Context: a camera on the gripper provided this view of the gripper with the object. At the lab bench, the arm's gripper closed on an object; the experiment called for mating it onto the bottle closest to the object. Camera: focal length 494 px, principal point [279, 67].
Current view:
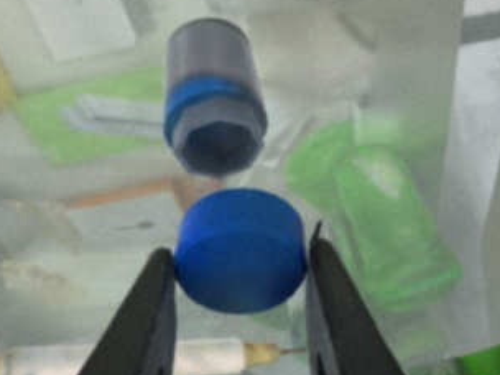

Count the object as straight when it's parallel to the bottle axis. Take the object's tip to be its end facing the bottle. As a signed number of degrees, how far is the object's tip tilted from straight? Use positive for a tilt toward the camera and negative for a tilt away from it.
-8°
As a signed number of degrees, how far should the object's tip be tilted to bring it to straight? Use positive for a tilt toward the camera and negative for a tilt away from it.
+8°
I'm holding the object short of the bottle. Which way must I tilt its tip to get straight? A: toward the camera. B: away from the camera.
A
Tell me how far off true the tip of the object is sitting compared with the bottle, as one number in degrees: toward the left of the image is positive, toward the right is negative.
-8°
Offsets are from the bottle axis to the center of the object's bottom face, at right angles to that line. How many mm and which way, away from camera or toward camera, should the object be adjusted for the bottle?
6.0 mm toward the camera.
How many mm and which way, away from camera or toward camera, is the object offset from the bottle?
6.0 mm away from the camera.
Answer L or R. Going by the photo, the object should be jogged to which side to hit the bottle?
L
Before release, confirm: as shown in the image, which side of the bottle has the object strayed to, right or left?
Right
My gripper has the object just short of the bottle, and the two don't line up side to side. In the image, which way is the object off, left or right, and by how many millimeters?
Right, 2.5 mm
